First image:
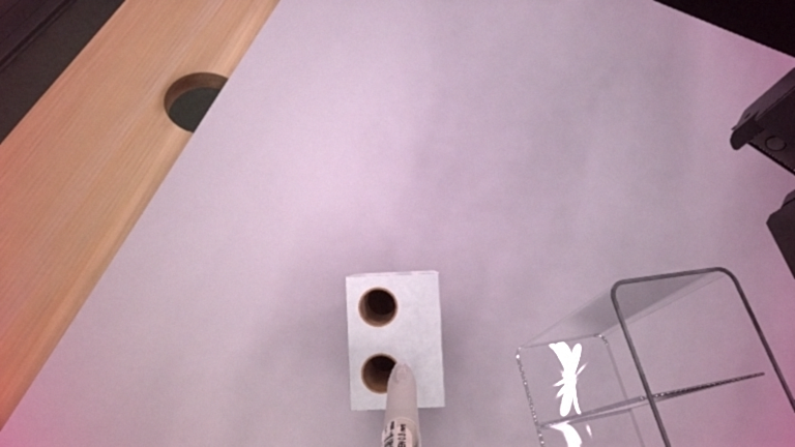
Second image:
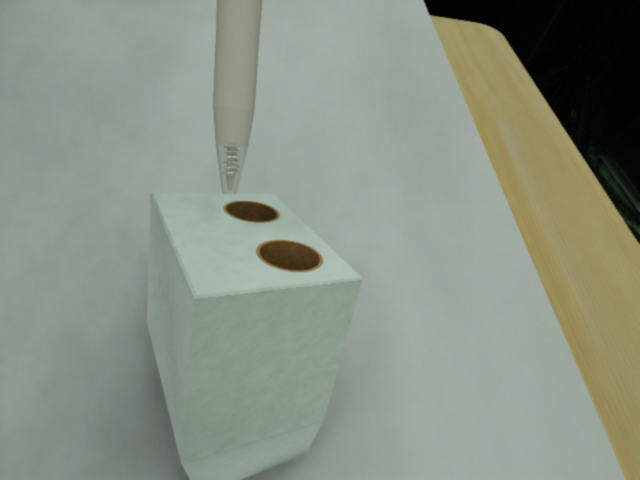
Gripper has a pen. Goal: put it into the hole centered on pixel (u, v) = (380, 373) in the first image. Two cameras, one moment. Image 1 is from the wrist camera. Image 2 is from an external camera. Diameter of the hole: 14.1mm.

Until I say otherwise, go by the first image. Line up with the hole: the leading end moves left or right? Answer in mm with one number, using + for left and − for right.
9

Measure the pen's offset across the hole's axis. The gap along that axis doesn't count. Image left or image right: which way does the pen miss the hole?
Image right

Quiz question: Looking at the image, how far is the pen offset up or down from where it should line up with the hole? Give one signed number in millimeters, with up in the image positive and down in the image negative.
+5 mm

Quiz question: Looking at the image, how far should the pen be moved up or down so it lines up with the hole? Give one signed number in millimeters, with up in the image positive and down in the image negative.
-5 mm

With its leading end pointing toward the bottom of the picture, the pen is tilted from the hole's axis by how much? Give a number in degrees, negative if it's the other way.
-10

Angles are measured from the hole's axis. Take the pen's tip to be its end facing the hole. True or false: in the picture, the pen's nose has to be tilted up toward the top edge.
False
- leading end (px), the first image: (402,362)
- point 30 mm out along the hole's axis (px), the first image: (376,391)
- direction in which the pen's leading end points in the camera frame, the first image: [0.01, -0.11, 0.99]
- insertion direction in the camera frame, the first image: [0.02, 0.06, 1.00]
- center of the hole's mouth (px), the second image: (252,211)
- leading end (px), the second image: (229,194)
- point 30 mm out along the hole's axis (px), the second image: (266,101)
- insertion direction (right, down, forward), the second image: [-0.19, 0.89, 0.41]
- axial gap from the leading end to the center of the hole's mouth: 7 mm
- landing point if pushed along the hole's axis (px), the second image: (226,219)
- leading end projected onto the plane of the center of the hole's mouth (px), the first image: (402,359)
